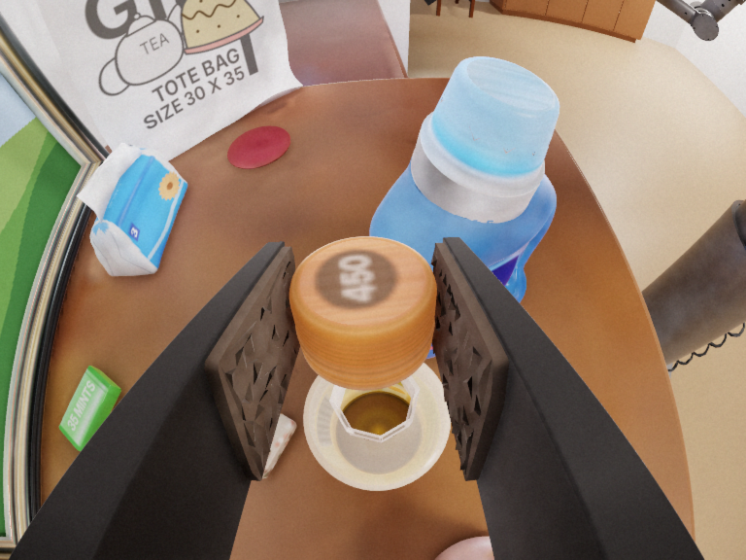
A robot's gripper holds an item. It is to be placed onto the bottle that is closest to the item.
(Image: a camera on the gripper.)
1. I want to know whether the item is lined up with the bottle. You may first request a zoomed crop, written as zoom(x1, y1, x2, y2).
zoom(230, 170, 540, 480)
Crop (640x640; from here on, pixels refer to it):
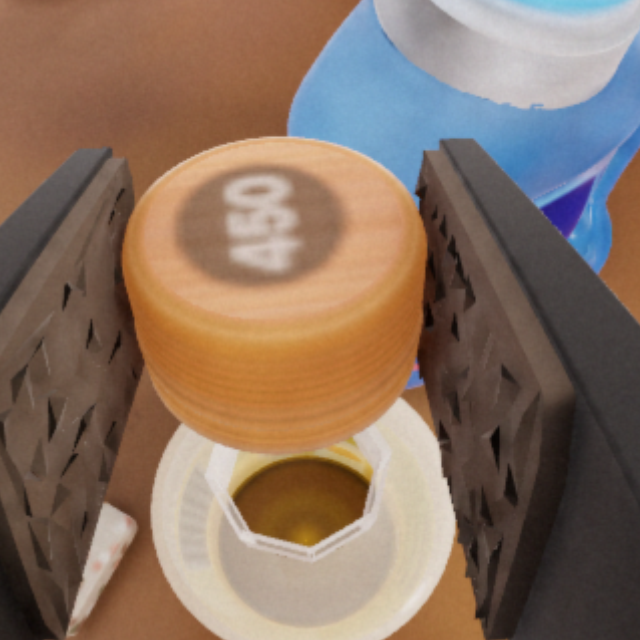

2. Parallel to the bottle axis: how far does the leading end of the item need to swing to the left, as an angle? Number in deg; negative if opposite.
1
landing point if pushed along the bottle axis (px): [287, 390]
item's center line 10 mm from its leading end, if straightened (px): [277, 305]
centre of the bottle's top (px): [298, 465]
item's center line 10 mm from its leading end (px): [276, 280]

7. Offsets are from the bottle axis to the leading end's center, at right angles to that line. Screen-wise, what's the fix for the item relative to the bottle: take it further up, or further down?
Take it further down on the screen.

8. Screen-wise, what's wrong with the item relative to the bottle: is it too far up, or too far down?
It's too far up on the screen.
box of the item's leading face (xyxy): [146, 243, 416, 455]
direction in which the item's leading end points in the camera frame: [0.04, 0.73, 0.68]

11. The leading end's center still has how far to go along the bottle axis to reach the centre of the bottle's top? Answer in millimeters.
Unclear when looking along the axis: probably 16 to 27 mm. A side view would help.

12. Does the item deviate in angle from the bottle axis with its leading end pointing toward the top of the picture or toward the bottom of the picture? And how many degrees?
down, 18°

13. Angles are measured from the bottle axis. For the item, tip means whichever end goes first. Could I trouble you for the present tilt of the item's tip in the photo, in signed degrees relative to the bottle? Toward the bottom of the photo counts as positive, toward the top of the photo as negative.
+18°
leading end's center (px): [281, 337]
